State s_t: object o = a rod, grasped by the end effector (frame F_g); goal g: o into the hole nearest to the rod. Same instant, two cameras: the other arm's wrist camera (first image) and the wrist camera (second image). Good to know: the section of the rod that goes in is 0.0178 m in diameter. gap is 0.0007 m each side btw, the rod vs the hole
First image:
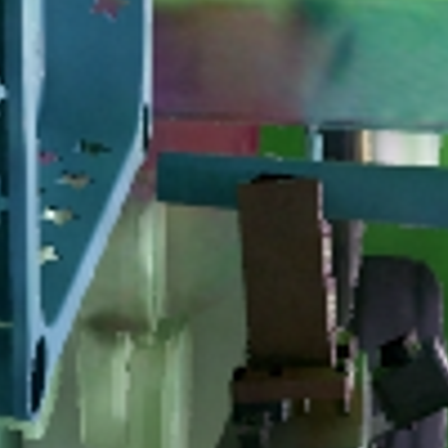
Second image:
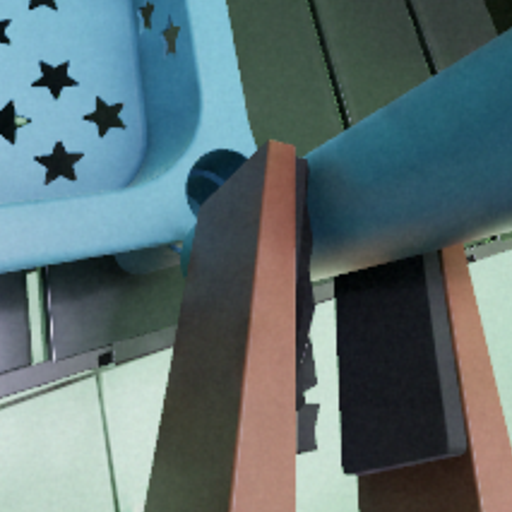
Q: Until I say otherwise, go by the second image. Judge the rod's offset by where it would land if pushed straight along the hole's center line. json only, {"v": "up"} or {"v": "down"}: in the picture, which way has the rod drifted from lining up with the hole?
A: {"v": "down"}
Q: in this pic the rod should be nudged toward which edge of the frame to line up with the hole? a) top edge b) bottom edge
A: a
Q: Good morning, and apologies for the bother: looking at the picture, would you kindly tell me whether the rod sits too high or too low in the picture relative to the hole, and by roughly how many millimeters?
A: Too low, by 12.2 mm
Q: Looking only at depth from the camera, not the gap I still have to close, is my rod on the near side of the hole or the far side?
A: It's on the near side.
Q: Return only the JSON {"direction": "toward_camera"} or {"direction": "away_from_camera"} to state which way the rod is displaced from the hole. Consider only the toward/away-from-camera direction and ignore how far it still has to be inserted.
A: {"direction": "toward_camera"}
